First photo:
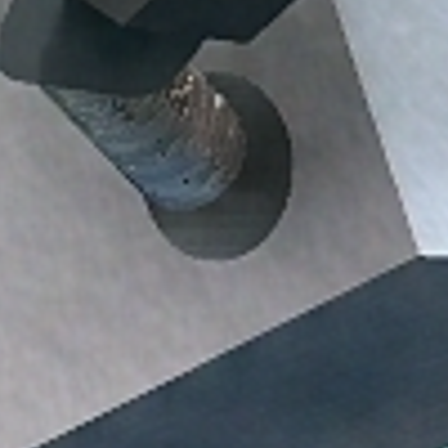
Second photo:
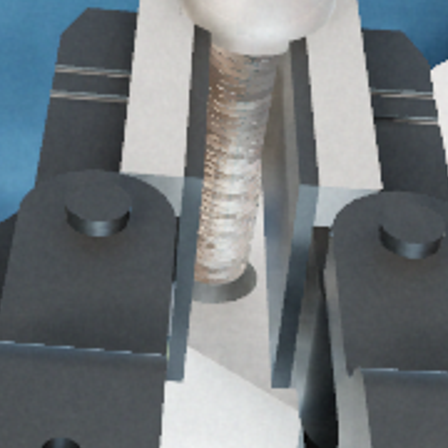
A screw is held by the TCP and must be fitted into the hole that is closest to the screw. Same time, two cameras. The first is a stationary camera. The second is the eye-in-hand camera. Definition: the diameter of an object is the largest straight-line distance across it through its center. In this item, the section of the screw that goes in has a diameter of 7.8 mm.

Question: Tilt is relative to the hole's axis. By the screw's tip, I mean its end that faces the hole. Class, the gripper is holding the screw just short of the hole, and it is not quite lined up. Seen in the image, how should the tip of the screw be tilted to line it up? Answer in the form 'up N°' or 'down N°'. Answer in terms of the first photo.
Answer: up 21.3°
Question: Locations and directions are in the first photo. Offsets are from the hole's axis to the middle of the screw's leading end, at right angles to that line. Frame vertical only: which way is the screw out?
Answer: Toward the top
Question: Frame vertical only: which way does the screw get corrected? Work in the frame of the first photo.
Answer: Toward the bottom
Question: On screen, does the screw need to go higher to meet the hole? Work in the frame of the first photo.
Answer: No
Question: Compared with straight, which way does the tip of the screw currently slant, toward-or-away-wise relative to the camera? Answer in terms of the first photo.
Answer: Away from the camera
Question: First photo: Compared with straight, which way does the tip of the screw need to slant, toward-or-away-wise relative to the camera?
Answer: Toward the camera
